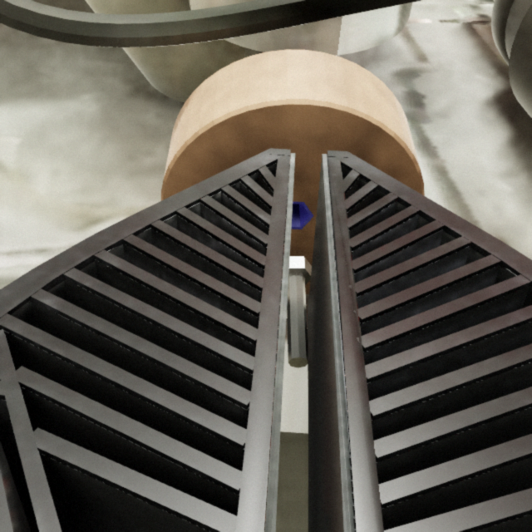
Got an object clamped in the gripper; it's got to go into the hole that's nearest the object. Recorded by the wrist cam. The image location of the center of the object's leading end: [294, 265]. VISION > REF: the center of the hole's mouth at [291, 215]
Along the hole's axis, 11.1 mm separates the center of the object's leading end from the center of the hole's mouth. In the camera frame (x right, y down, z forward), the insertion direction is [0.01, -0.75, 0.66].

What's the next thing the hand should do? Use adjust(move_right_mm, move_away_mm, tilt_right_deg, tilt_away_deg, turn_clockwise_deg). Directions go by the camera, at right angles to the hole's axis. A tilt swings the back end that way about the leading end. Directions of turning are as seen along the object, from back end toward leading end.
adjust(-0.2, 0.0, 0, -1, 0)
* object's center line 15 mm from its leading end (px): [298, 349]
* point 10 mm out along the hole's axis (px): [293, 260]
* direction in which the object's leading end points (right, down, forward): [0.00, -0.77, 0.64]
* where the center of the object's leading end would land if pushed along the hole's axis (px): [293, 215]
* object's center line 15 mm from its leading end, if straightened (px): [297, 348]
